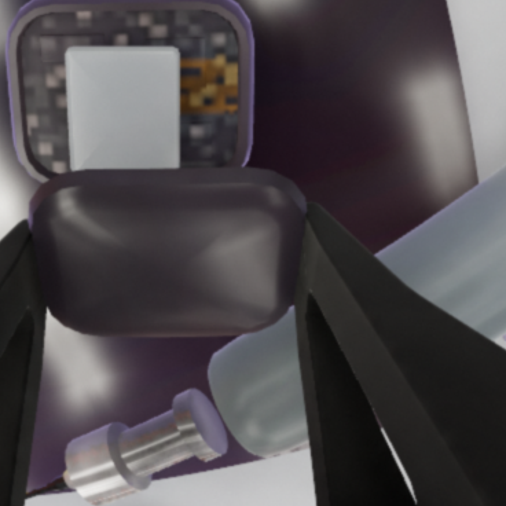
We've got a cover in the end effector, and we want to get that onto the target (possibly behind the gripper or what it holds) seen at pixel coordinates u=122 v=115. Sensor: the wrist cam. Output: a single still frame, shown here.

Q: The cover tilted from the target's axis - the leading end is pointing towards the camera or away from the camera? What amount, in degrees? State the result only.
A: Towards, 13°
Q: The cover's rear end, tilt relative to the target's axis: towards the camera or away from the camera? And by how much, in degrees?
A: Away, 13°
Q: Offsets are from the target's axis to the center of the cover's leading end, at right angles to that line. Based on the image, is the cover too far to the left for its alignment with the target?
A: No
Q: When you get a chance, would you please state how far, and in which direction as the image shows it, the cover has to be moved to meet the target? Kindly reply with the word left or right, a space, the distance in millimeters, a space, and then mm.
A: left 11 mm
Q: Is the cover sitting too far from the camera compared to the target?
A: Yes
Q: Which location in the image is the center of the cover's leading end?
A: (168, 254)
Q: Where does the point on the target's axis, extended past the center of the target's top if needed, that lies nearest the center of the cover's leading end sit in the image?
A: (112, 157)
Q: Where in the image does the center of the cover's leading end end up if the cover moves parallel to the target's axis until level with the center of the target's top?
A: (170, 202)
